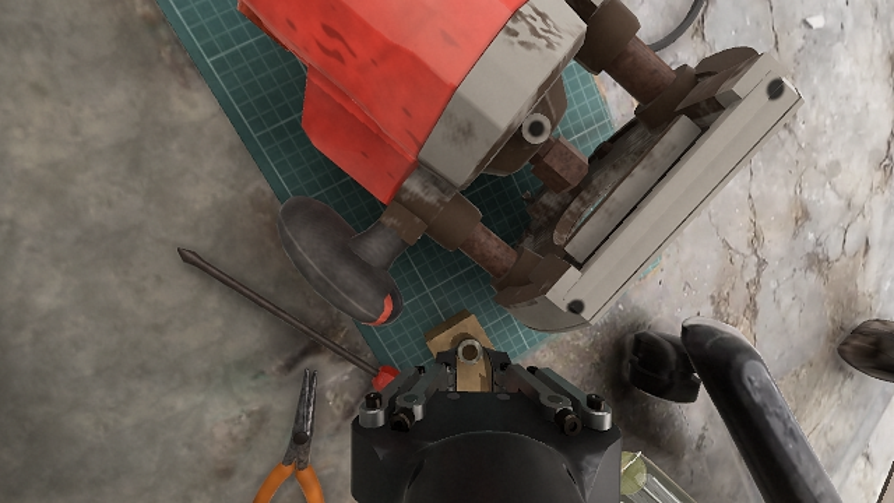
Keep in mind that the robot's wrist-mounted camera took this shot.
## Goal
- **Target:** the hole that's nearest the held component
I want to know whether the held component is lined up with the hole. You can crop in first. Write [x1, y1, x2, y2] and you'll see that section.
[400, 270, 540, 410]
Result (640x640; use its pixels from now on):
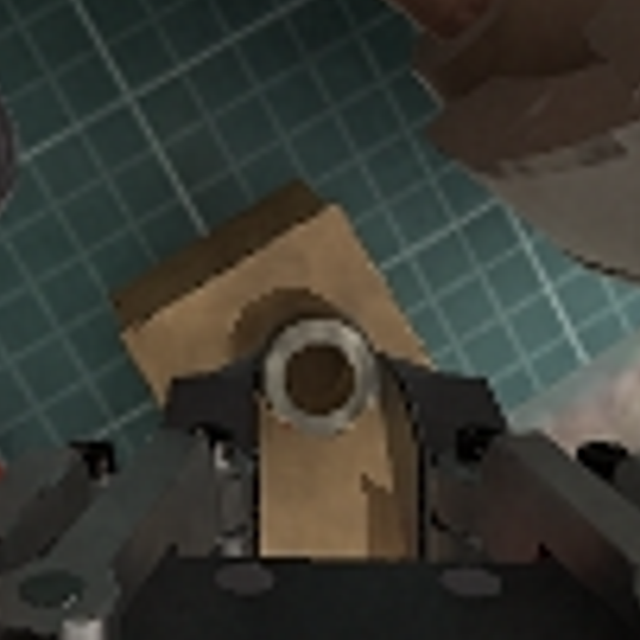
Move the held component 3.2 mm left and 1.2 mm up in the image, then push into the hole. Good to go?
Not yet. Tilt the held component's tail end 2.7° right and 5.8° up in the image, pivoting on its leading end. Then make that move, and guide it straight in.
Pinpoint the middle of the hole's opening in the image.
[291, 351]
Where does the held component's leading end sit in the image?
[315, 362]
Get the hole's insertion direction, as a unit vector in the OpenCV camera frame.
[-0.03, 0.22, 0.98]
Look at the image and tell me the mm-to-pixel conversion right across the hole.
6.2
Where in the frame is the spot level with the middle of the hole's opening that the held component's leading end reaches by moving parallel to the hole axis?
[311, 359]
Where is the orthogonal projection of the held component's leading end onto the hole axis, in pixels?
[294, 354]
